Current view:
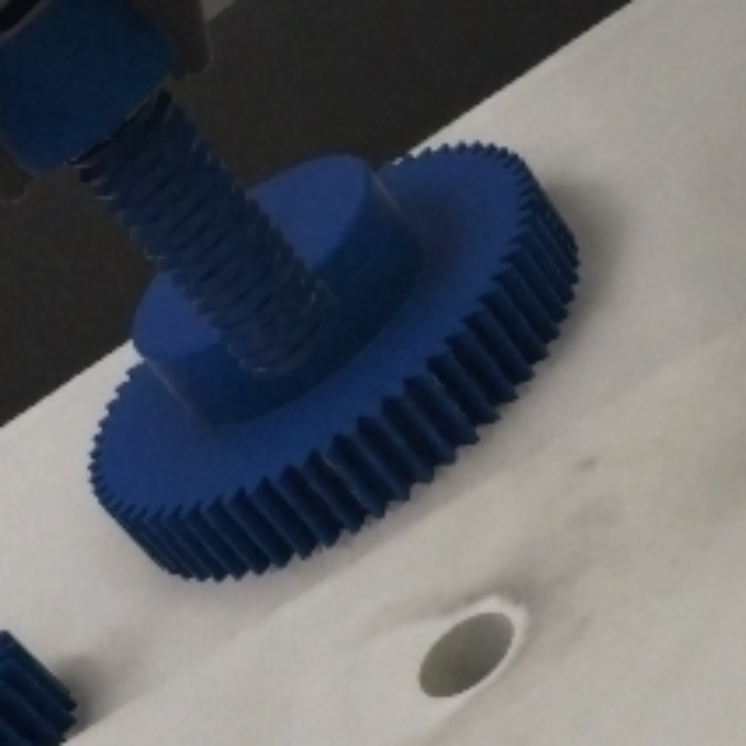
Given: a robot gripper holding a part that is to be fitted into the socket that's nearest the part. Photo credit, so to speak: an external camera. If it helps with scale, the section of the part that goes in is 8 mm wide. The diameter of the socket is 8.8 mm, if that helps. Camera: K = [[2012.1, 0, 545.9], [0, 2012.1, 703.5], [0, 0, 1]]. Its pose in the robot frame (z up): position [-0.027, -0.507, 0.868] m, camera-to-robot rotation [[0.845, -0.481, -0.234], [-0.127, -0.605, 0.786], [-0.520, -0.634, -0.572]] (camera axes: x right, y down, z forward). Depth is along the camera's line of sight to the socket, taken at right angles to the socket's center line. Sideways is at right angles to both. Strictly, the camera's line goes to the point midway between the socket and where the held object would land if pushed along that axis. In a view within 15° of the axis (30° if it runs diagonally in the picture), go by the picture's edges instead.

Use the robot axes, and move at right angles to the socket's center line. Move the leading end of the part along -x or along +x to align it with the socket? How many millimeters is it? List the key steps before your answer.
Move right ≈ -5.0 mm, along [0.96, 0.28, 0.00]
Move to the far side ≈ 5.2 mm, along [-0.28, 0.96, 0.00]
x: -5.0 × 0.96 + 5.2 × -0.28 = -6.3 mm
So: -x, 6.3 mm
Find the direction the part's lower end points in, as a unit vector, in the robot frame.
[0.03, -0.02, -1.00]
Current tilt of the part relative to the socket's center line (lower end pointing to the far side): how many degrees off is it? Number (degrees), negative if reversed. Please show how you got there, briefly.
If it were straight, the part would be seen about 67° from end-on
It's seen about 69° from end-on
Its top leans 69 - 67 = 2° to the far side, so its lower end points to the near side
So: -2
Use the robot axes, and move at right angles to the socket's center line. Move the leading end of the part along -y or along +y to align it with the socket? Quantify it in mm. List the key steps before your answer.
Move right ≈ -5.0 mm, along [0.96, 0.28, 0.00]
Move to the far side ≈ 5.2 mm, along [-0.28, 0.96, 0.00]
y: -5.0 × 0.28 + 5.2 × 0.96 = 3.6 mm
So: +y, 3.6 mm
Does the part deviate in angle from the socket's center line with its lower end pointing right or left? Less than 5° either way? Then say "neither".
neither
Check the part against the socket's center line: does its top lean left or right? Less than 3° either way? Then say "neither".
neither
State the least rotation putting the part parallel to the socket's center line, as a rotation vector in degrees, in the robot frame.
[1, 2, 0]
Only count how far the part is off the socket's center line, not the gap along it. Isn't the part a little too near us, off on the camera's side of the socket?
Yes
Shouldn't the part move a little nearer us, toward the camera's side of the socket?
No
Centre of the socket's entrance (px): (465, 653)
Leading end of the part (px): (295, 339)
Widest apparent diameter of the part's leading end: 117 px
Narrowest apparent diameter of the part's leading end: 43 px
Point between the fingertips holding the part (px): (58, 79)
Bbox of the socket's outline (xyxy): [418, 611, 511, 695]
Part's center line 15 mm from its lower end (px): (153, 170)
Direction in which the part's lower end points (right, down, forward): [0.54, 0.63, 0.55]
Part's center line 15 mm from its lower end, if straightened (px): (158, 169)
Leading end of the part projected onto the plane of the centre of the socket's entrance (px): (536, 641)
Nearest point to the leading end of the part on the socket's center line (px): (222, 362)
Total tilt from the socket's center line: 2°
